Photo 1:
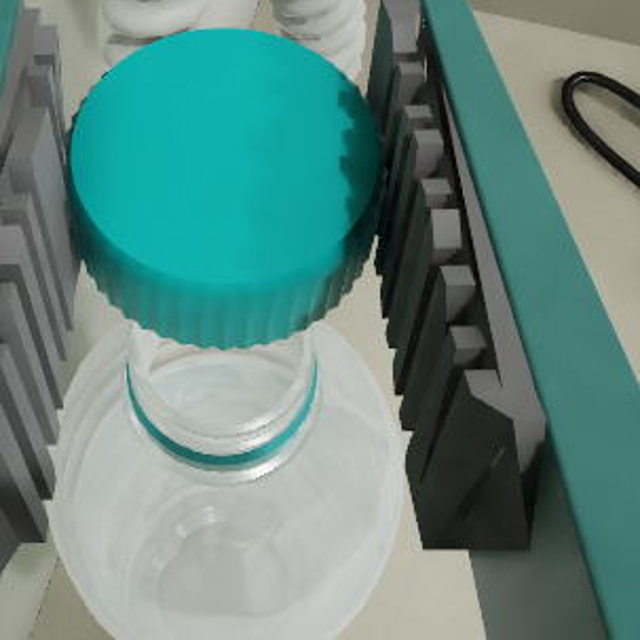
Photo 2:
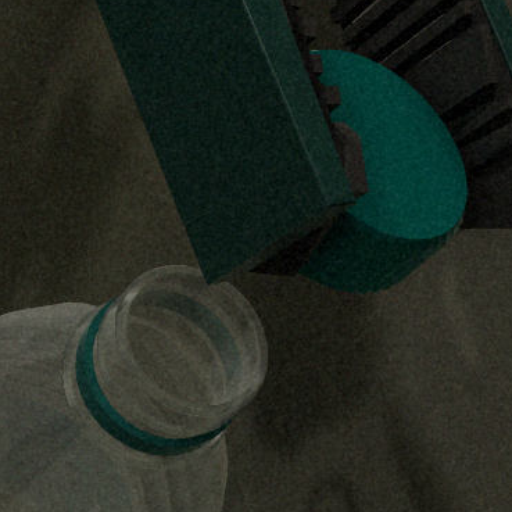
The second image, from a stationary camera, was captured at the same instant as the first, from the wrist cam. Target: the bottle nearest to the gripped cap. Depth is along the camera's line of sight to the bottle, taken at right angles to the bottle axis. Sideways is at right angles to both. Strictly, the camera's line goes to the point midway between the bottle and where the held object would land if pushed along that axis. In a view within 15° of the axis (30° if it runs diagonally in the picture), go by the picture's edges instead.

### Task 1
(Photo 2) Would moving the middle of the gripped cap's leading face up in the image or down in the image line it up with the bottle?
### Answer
Down
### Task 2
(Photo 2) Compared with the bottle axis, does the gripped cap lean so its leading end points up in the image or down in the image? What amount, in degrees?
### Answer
0°
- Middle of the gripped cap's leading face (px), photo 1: x=224, y=206
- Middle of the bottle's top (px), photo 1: x=221, y=339
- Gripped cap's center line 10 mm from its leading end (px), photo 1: x=224, y=154
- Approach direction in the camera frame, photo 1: [0.02, 0.57, 0.82]
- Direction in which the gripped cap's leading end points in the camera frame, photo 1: [0.02, 0.57, 0.82]
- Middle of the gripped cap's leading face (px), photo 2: x=328, y=189
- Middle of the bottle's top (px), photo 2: x=197, y=335
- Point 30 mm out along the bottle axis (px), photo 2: x=290, y=245
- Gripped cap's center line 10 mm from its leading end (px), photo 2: x=369, y=149
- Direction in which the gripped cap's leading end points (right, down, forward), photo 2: [-0.57, 0.51, 0.64]
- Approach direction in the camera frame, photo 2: [-0.57, 0.52, 0.64]
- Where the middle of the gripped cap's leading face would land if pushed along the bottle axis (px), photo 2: x=191, y=326
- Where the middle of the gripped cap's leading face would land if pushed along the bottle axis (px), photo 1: x=225, y=351
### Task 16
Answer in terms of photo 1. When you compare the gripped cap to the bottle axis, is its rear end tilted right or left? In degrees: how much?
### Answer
0°
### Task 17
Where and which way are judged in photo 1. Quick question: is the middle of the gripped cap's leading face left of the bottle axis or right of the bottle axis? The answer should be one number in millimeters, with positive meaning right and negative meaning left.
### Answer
0.6
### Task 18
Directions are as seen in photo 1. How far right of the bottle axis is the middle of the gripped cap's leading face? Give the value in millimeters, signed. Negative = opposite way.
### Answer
0.6
